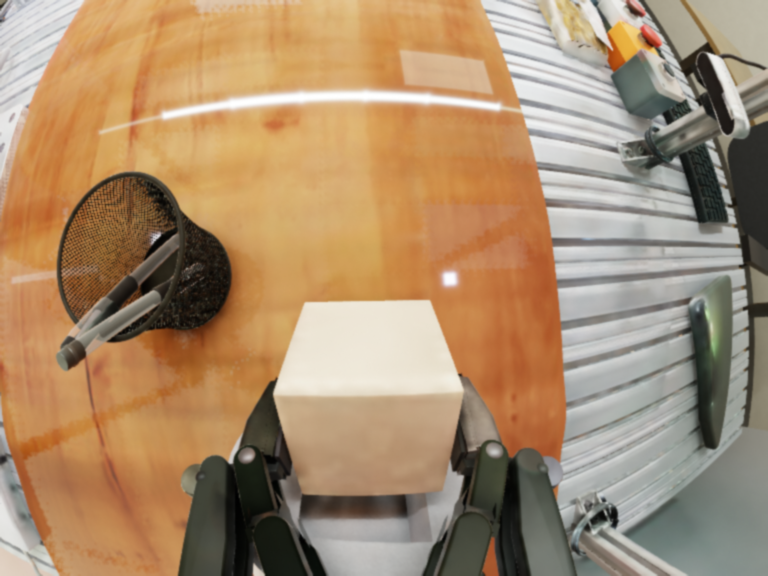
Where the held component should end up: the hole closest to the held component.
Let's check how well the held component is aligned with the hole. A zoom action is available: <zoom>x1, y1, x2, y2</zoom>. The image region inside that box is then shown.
<zoom>160, 256, 480, 576</zoom>
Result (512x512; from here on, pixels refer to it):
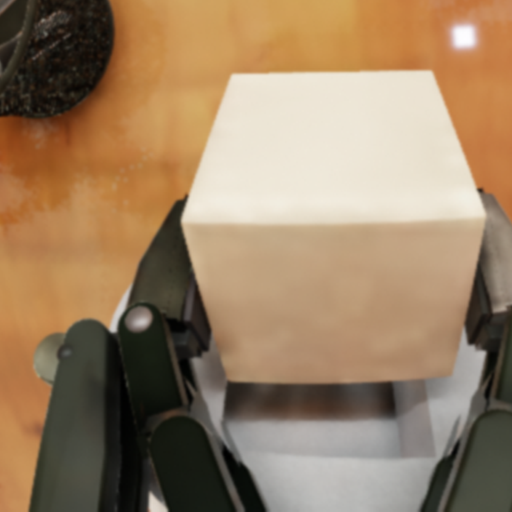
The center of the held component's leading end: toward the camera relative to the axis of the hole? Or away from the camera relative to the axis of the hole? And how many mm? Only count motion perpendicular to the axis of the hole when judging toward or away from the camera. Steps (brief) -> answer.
Leading end at (337, 294), hole at (328, 360)
Gap along the axis ≈ 18.5 mm
Pushed straight in, it lands at (326, 327)
Its miss has a component of 31.2 px away from the camera
Scale that way ≈ 2.56 px/mm
Offset = 31.2 / 2.56 = 12.2 mm
Final answer: 12.2 mm away
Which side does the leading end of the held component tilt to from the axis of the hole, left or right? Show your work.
Leading end at (337, 294)
50 mm back along its center line: (333, 160)
If it were straight, that would be at (378, 170)
The difference has a component of 46.0 px left
At about 4.17 px/mm, that's 46.0 / 4.17 = 11.0 mm
Its tail end leans asin(11.0 / 50) = 13° that way, so its leading end points right
Final answer: Right
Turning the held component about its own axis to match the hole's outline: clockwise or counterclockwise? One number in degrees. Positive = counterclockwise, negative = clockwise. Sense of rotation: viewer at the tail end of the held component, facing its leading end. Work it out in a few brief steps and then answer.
Across its leading end, its midline runs from (240, 294) to (434, 289)
Matched to the hole, that would run from (240, 295) to (434, 288)
So it's rolled about 1° clockwise
Final answer: 1
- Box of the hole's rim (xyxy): [218, 269, 436, 457]
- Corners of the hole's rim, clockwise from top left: (240, 269), (410, 287), (436, 457), (218, 447)
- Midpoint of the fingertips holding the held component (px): (334, 190)
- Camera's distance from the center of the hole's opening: 17.2 cm
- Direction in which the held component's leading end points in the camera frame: [0.00, 0.91, 0.41]
